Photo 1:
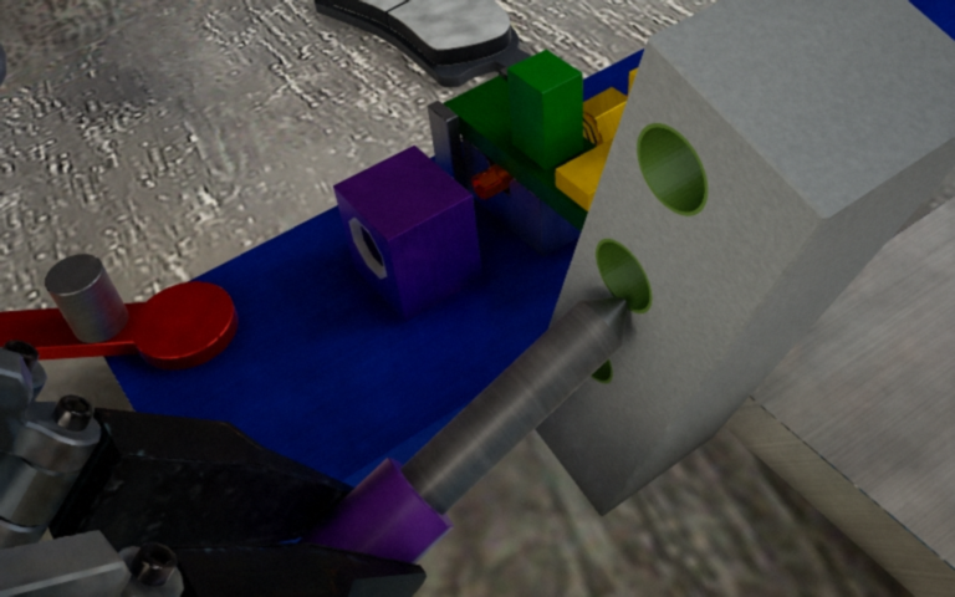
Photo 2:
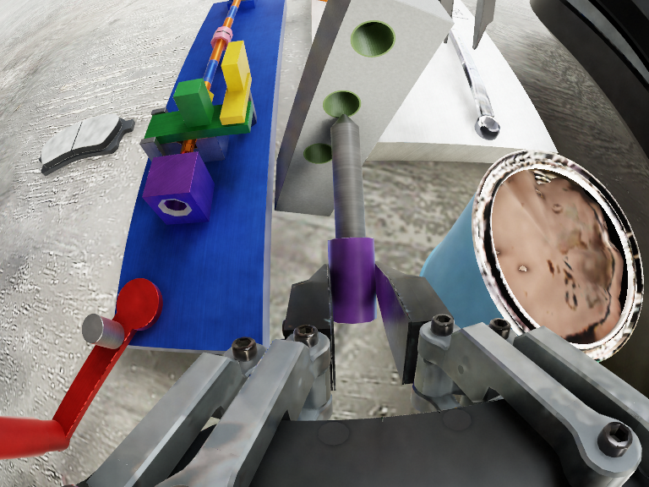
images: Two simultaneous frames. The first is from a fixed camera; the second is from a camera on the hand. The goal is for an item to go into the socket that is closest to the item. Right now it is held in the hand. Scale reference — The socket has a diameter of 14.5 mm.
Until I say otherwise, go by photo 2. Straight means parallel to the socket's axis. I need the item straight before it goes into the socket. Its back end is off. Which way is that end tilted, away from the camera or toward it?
Away from the camera.

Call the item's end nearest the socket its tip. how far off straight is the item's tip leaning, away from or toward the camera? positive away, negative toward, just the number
-20.6°

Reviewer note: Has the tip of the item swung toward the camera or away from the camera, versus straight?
The tip has swung 20.6° toward the camera.

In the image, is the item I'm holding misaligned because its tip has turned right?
Yes

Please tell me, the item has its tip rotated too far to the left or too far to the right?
Too far to the right.

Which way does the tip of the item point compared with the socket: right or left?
Right

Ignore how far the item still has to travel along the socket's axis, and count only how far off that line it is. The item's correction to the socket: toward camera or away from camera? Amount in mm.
Toward camera, 6 mm.
